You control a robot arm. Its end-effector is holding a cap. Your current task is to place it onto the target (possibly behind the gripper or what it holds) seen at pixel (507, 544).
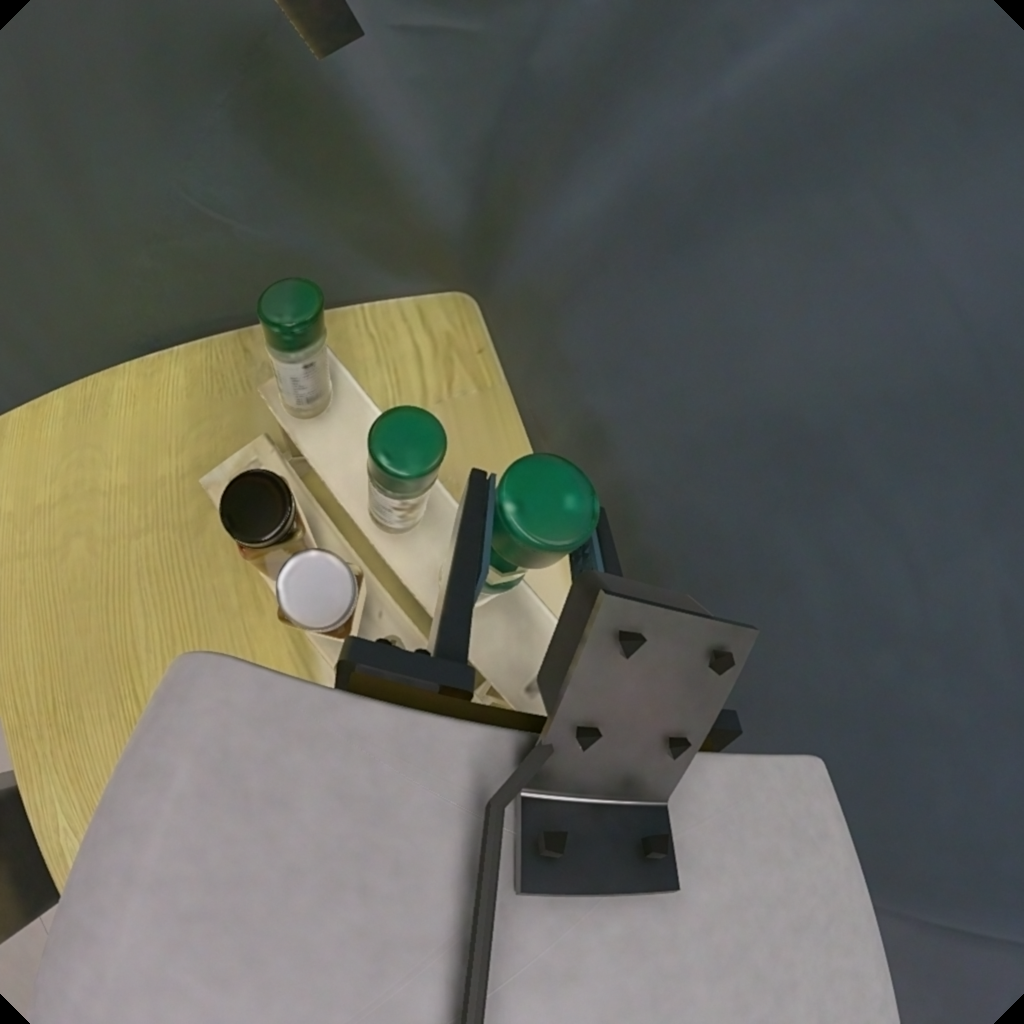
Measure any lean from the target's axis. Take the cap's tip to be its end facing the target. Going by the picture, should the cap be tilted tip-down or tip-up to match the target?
tip-up
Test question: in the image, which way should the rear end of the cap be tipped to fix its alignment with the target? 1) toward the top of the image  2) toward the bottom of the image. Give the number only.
2
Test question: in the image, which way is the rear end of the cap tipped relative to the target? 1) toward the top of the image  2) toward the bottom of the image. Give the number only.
1
